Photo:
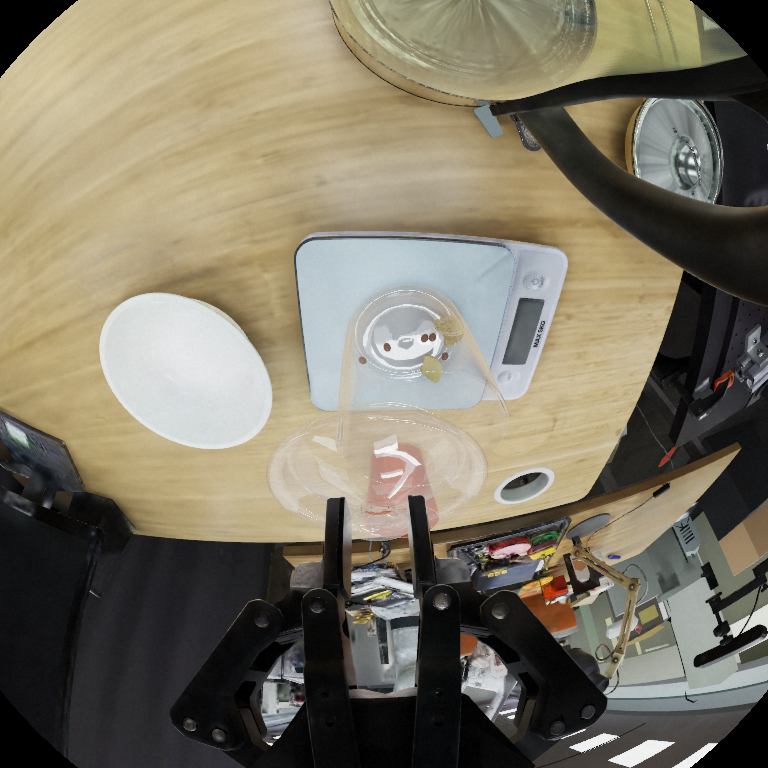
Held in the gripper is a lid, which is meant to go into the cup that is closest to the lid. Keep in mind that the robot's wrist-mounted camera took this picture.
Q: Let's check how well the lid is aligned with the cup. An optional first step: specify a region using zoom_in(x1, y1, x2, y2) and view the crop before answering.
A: zoom_in(190, 200, 630, 640)
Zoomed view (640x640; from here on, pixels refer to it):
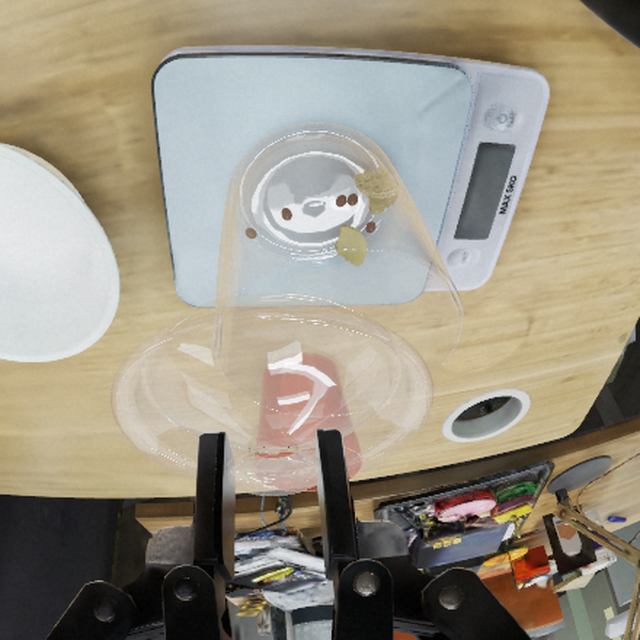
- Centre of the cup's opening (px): (341, 348)
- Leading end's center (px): (271, 386)
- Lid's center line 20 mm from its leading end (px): (273, 443)
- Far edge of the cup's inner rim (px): (343, 414)
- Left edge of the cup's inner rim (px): (218, 362)
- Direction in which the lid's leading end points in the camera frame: [-0.04, -0.65, 0.76]
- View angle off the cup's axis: 50.5°
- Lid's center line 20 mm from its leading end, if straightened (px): (274, 443)
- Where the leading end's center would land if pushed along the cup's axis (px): (269, 336)
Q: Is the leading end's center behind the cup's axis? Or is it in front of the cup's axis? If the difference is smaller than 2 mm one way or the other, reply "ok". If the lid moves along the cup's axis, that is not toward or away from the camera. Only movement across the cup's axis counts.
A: In front
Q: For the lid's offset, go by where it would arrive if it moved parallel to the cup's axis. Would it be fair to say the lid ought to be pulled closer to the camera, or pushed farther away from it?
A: pushed
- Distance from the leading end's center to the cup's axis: 25.8 mm
